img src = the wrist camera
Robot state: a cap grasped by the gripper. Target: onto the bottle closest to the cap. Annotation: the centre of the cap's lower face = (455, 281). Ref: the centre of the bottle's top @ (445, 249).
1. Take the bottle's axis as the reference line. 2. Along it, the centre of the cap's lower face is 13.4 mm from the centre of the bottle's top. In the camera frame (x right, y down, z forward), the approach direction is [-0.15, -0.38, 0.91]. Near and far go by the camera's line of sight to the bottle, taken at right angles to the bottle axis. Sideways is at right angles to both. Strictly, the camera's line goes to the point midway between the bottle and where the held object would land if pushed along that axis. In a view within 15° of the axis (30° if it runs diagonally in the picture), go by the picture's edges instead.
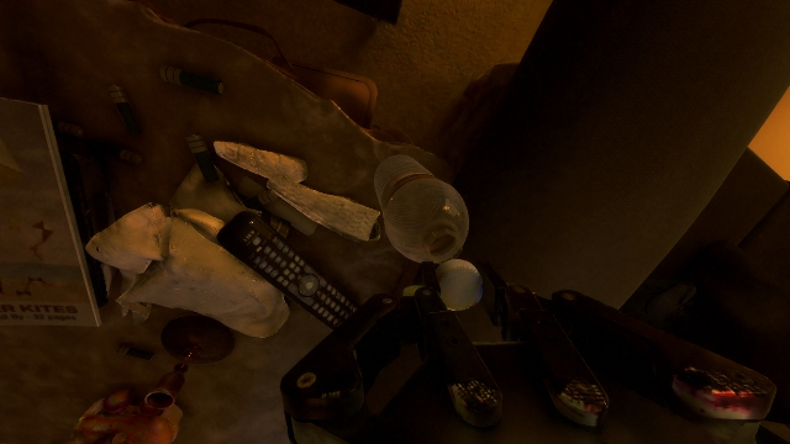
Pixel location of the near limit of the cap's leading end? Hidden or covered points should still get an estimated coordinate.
(444, 262)
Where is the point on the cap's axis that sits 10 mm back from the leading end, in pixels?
(459, 289)
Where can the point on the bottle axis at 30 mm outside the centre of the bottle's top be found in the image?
(463, 276)
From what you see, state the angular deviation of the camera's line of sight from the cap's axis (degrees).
29
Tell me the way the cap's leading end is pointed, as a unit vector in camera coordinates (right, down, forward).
[0.02, -0.26, 0.97]
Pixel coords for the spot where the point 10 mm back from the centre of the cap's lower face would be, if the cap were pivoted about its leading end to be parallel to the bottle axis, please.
(461, 291)
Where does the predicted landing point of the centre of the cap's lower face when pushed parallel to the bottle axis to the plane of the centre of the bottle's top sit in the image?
(448, 269)
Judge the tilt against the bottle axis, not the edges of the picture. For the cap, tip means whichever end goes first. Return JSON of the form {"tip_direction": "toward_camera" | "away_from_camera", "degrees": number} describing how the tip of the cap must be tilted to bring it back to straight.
{"tip_direction": "toward_camera", "degrees": 12}
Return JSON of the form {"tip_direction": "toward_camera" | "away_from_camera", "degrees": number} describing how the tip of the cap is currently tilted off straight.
{"tip_direction": "away_from_camera", "degrees": 12}
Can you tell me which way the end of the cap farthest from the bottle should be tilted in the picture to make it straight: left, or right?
Right
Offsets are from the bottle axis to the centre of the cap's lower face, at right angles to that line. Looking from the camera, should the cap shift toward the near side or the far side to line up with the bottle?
Near side
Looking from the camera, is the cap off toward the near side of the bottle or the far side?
Far side
